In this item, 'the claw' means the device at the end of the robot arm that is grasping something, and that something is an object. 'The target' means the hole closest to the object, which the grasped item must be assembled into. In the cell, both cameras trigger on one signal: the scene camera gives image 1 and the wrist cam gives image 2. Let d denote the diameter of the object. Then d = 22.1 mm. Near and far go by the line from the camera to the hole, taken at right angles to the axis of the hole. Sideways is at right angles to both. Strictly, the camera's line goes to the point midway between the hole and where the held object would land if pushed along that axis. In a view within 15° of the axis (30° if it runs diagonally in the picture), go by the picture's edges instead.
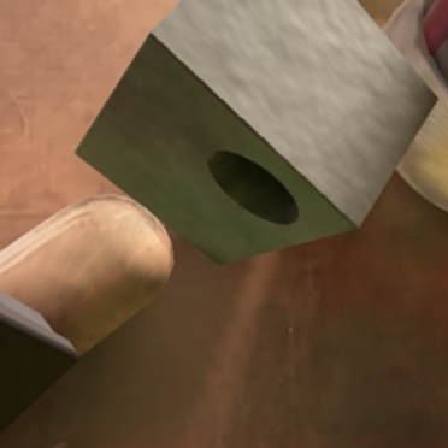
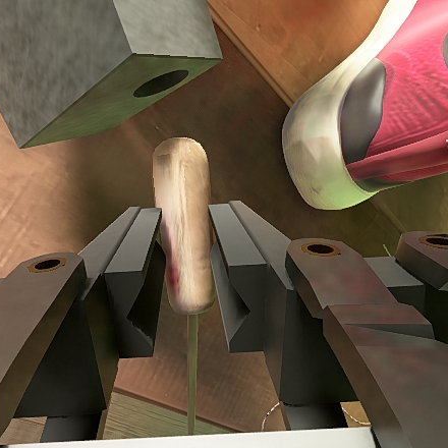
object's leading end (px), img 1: (154, 221)
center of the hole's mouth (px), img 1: (253, 189)
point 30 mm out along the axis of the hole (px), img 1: (175, 294)
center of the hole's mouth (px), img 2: (161, 84)
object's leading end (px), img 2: (177, 138)
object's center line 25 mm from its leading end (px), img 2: (183, 205)
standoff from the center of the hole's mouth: 23 mm
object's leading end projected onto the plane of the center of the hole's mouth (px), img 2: (153, 75)
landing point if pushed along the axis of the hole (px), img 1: (220, 139)
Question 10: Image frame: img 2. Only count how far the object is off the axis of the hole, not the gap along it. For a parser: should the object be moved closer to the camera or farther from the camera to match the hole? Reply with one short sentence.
It should be moved farther from the camera.
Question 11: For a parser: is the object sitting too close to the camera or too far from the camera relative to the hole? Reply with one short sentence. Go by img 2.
It is too close to the camera.
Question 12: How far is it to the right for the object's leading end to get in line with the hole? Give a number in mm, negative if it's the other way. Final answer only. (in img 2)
1
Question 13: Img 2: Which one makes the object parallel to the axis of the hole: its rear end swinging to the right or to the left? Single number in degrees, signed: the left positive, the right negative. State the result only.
-15.2
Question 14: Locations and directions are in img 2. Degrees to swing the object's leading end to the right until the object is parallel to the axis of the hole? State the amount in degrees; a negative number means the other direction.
-15.2
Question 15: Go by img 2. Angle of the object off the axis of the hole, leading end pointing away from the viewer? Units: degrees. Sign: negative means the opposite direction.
4.7
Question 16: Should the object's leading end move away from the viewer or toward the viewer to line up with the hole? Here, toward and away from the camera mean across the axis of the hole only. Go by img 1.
away
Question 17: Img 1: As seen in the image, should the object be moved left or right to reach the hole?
Right
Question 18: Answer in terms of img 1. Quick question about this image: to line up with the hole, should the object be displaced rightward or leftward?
It should be displaced rightward.
